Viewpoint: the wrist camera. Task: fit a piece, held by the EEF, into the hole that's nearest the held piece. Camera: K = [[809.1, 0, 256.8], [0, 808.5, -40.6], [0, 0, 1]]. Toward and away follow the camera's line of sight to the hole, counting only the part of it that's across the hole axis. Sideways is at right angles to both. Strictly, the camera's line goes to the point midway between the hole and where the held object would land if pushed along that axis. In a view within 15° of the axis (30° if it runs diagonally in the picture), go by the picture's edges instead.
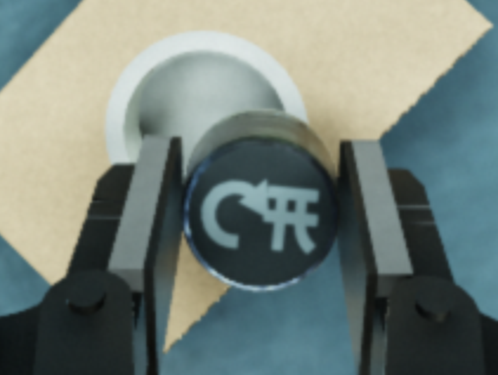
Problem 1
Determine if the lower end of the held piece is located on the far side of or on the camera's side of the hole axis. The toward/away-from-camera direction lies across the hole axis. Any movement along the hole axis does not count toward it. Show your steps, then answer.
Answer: Leading end at [261, 181], hole at [205, 133]
Gap along the axis ≈ 2.9 mm
Pushed straight in, it lands at [262, 176]
Its miss has a component of 10.7 px away from the camera
Scale that way ≈ 4.66 px/mm
Offset = 10.7 / 4.66 = 2.3 mm
So: Far side
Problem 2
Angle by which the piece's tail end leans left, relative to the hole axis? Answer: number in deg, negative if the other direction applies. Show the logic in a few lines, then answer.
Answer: Leading end at [261, 181]
10 mm back along its center line: [260, 198]
If it were straight, that would be at [254, 198]
The difference has a component of 5.1 px right
At about 5.26 px/mm, that's 5.1 / 5.26 = 1.0 mm
Its tail end leans asin(1.0 / 10) = 6° that way, so its leading end points left
So: -6
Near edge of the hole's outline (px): [243, 60]
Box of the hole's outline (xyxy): [123, 50, 289, 216]
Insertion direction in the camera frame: [0.13, -0.06, 0.99]
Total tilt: 6°
